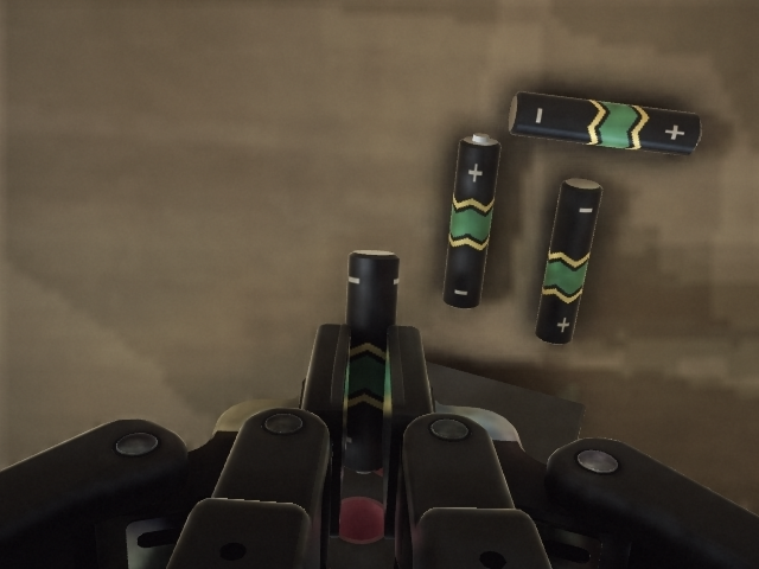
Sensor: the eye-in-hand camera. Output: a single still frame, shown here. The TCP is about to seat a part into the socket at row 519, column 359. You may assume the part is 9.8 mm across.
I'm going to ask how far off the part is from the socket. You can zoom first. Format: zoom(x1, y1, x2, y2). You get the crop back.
zoom(220, 260, 520, 560)
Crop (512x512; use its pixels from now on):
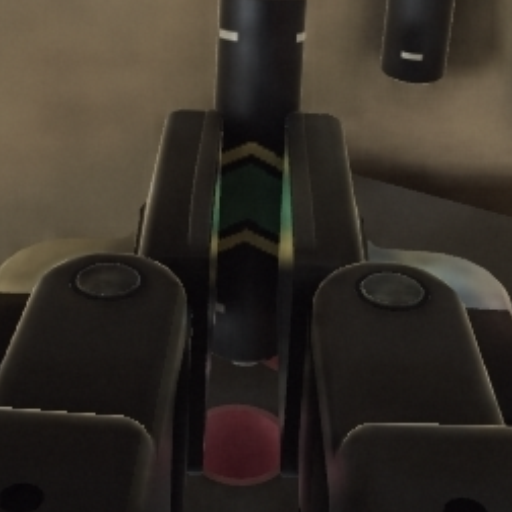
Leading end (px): [244, 359]
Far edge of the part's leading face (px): [245, 345]
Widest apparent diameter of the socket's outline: 94 px
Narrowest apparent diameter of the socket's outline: 68 px
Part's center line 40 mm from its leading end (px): [261, 19]
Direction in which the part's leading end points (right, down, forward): [-0.05, 0.99, 0.15]
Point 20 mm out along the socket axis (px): [249, 301]
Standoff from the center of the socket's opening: 6 mm
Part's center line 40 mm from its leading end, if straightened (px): [268, 53]
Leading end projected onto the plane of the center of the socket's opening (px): [241, 398]
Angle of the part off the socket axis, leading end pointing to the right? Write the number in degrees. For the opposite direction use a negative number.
1
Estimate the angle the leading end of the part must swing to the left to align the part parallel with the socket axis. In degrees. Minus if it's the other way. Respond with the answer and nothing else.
1
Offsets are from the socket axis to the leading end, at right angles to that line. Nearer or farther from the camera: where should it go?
nearer
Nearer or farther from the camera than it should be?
farther
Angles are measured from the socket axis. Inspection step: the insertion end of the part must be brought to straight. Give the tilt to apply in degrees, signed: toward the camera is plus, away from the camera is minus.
-17°
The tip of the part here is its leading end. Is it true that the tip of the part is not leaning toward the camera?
No
